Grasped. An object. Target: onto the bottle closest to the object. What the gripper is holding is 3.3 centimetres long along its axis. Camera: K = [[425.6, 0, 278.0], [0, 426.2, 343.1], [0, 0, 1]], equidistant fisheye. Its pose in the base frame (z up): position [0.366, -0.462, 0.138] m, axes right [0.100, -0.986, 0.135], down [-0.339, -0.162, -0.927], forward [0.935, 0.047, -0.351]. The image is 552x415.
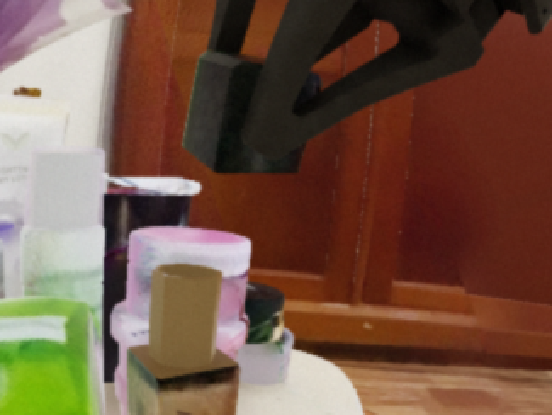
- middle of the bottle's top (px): (187, 270)
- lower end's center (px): (239, 158)
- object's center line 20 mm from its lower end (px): (252, 100)
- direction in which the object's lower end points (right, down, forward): [-0.24, 0.73, 0.64]
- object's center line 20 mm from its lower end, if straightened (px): (247, 100)
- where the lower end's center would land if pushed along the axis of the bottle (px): (226, 270)

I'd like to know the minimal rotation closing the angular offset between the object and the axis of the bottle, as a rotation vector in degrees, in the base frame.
[-9, 19, 0]

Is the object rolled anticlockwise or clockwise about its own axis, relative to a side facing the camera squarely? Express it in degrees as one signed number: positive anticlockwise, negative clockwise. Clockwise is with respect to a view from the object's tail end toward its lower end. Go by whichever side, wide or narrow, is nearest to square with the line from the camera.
32.8

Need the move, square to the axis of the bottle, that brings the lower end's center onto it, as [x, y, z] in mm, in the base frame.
[-8.9, 10.9, 0.0]

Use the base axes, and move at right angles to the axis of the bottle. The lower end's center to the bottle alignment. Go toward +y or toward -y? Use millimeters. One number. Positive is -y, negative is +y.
-10.9

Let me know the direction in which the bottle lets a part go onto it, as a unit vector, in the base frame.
[0.00, 0.00, -1.00]

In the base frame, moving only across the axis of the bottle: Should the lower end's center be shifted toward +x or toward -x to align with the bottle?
-x

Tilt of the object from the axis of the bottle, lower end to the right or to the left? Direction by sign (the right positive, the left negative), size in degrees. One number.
-3.6

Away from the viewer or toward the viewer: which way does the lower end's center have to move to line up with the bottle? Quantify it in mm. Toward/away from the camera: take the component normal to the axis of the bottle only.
Hard to tell from this view: probably between 8.0 mm toward and 3.0 mm away. I'd look again from closer, or from another side.

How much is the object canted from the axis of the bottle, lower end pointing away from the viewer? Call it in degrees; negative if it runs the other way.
20.6

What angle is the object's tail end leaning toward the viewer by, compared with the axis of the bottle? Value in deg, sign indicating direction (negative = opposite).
20.6
